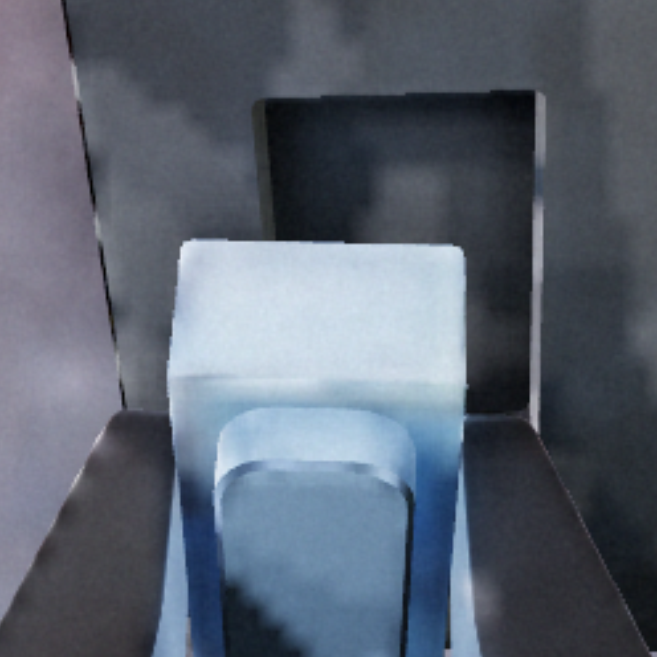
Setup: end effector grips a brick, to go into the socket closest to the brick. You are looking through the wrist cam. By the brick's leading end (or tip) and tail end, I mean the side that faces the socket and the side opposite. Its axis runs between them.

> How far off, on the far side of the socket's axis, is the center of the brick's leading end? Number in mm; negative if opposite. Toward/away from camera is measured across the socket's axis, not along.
-0.2
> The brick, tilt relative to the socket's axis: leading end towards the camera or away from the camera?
towards
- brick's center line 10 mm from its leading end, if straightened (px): x=315, y=536
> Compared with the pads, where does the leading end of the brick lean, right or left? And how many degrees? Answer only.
right, 1°
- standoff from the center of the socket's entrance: 12.0 mm
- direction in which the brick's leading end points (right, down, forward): [0.09, -0.69, 0.72]
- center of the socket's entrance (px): x=403, y=307
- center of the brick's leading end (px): x=321, y=420
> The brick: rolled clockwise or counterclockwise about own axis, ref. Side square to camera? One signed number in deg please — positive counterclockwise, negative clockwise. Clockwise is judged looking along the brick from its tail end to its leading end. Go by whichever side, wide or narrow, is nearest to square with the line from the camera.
1
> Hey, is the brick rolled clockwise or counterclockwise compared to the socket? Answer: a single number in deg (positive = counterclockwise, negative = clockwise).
-3
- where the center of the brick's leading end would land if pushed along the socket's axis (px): x=327, y=302
